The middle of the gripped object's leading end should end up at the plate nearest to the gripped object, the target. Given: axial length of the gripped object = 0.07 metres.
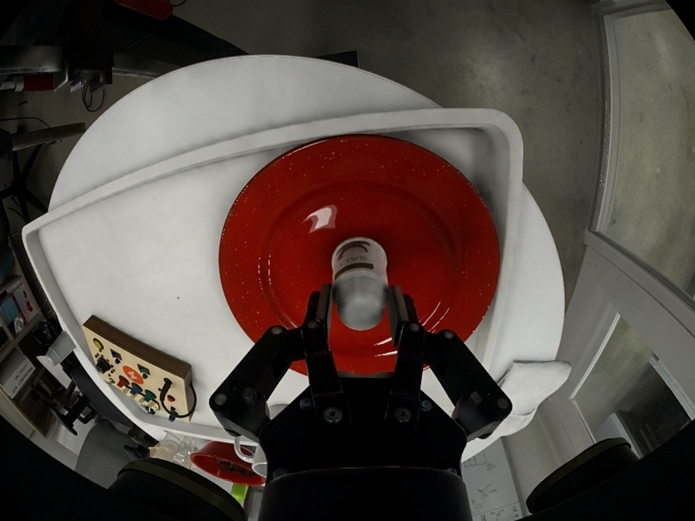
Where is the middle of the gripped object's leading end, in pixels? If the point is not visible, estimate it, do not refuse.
(359, 262)
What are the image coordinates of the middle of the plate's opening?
(358, 282)
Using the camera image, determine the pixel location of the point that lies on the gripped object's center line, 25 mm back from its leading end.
(360, 277)
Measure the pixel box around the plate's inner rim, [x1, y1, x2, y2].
[246, 167, 469, 361]
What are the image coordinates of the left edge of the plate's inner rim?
(248, 283)
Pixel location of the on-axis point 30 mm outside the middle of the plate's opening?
(358, 302)
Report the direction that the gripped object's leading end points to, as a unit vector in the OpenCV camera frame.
[0.02, -0.46, 0.89]
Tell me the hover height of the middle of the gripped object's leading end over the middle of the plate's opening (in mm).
6.7
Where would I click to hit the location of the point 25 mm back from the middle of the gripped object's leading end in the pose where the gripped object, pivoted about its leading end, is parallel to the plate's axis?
(359, 277)
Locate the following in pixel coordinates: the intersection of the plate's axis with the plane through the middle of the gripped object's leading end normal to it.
(358, 286)
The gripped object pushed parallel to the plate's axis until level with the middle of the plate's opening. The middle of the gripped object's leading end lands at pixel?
(359, 258)
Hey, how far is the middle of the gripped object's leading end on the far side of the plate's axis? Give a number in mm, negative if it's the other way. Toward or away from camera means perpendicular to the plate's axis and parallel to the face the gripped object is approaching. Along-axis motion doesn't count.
-23.8
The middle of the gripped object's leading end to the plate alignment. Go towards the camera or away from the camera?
away
